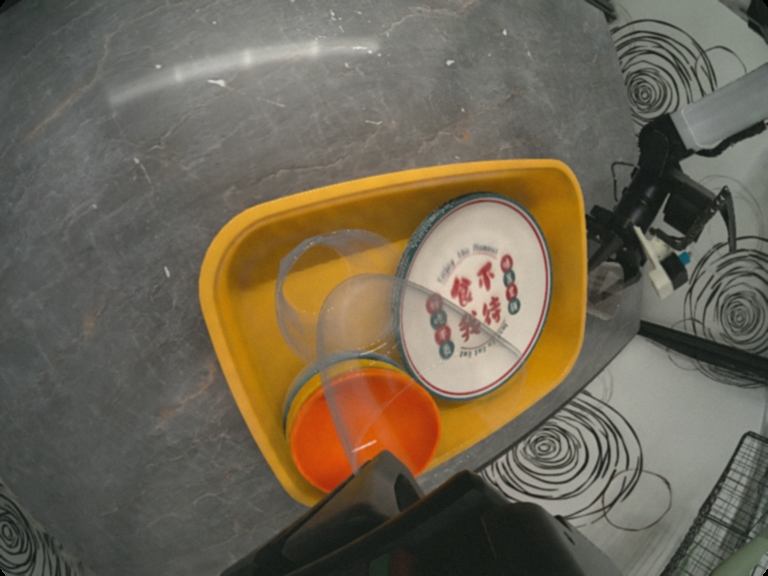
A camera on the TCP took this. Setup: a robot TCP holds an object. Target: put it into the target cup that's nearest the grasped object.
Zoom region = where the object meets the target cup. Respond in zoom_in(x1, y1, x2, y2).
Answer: zoom_in(160, 150, 480, 470)
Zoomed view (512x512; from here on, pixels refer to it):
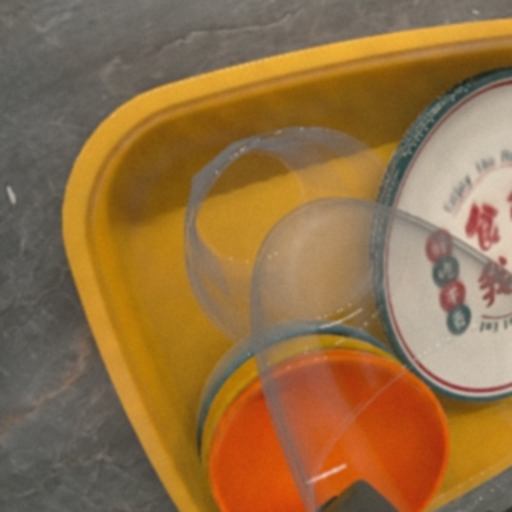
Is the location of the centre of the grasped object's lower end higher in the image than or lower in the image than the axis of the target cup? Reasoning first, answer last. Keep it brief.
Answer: Leading end at (322, 261), target cup at (306, 248)
Gap along the axis ≈ 8.6 mm
Pushed straight in, it lands at (313, 254)
Its miss has a component of 7.2 px down in the image
Scale that way ≈ 2.78 px/mm
Offset = 7.2 / 2.78 = 2.6 mm
So: Lower
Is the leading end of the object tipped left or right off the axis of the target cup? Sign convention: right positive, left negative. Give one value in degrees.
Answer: -1
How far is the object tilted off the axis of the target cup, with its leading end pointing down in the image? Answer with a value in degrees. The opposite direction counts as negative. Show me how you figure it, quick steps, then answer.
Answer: Leading end at (322, 261)
50 mm back along its center line: (392, 355)
If it were straight, that would be at (395, 313)
The difference has a component of 45.0 px down in the image
At about 3.52 px/mm, that's 45.0 / 3.52 = 12.8 mm
Its rear end leans asin(12.8 / 50) = 15° that way, so its leading end points up in the image
So: -15
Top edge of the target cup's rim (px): (304, 132)
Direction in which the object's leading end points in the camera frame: [-0.42, -0.44, 0.80]
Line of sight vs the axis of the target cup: 24°
